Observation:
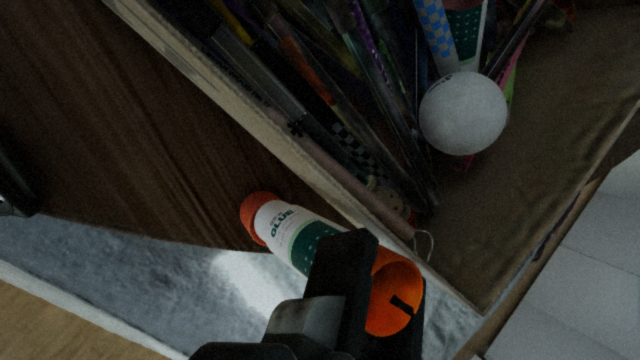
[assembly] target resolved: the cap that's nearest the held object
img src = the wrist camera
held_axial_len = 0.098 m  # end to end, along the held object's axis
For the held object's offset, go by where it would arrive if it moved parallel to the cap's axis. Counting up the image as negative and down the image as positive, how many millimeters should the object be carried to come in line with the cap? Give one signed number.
+3.2 mm
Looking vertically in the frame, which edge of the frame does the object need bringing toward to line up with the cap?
The bottom edge
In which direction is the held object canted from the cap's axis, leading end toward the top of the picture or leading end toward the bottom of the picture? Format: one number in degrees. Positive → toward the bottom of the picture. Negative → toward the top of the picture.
4
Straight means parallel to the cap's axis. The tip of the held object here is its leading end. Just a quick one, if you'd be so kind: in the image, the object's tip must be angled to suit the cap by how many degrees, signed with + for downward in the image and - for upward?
-4°
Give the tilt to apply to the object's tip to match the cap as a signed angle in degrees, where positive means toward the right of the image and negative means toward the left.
+5°
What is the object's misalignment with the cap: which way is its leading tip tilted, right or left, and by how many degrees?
Left, 5 degrees
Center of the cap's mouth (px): [272, 224]
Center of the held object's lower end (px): [274, 221]
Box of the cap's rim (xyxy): [251, 203, 292, 244]
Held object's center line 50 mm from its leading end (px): [319, 250]
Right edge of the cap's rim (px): [293, 220]
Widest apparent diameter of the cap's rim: 44 px
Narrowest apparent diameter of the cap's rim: 38 px
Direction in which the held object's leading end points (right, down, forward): [-0.48, -0.15, 0.87]
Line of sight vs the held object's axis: 27 deg
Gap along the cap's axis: 4.5 mm
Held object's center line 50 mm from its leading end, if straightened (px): [310, 259]
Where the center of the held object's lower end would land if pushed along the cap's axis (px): [272, 218]
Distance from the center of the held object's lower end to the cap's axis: 3.2 mm
